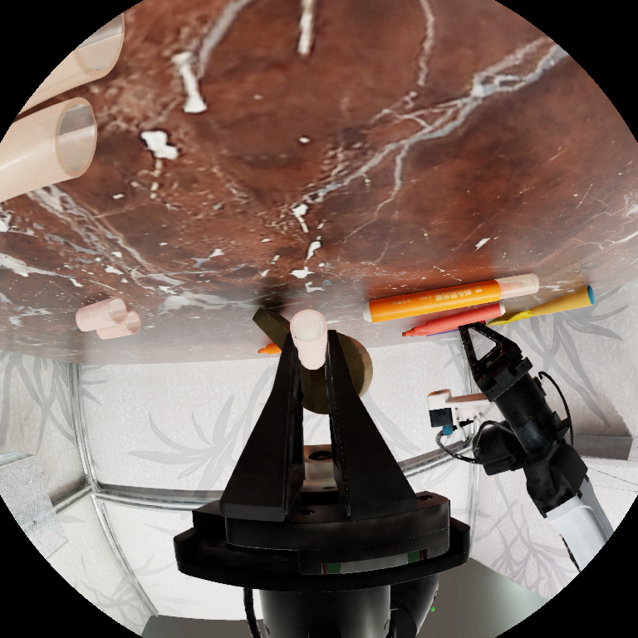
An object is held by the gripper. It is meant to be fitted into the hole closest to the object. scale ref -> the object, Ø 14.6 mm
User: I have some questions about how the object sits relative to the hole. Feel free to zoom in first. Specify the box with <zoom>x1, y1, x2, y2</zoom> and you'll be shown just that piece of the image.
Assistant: <zoom>220, 300, 360, 440</zoom>
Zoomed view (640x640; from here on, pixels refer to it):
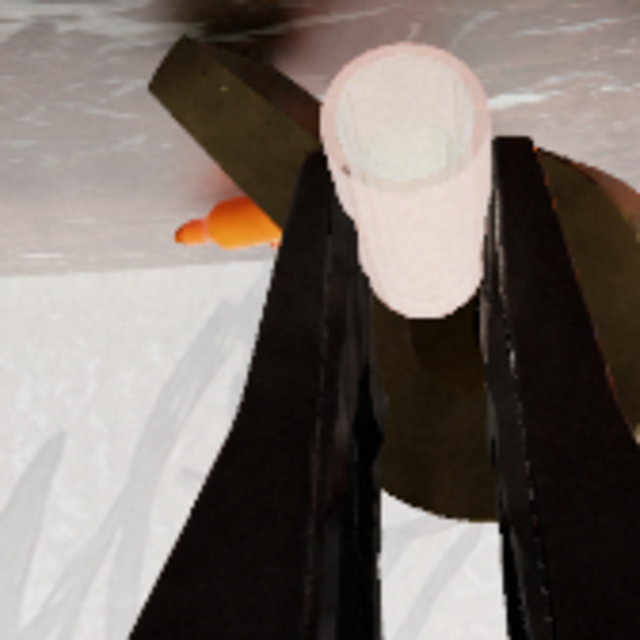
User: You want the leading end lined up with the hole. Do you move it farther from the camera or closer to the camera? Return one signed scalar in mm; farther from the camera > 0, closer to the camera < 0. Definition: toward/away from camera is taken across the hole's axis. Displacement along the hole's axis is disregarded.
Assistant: -1.5
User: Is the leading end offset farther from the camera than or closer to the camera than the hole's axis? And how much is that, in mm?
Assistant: 1.5 mm farther
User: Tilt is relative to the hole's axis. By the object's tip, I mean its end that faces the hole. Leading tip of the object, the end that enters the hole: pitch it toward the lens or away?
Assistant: Toward the lens
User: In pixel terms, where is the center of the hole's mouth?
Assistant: (469, 331)
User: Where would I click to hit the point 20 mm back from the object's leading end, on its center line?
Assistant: (414, 188)
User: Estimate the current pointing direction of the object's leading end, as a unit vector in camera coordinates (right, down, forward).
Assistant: [0.03, 0.47, 0.88]
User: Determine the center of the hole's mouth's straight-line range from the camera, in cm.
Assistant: 13.7 cm
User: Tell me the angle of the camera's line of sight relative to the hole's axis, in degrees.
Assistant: 21
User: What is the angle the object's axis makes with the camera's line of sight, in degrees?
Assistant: 20
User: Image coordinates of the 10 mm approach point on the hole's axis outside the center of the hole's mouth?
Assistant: (438, 335)
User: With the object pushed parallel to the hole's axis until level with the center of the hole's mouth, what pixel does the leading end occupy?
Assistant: (455, 258)
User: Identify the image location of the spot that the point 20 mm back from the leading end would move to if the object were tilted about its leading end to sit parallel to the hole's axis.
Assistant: (344, 254)
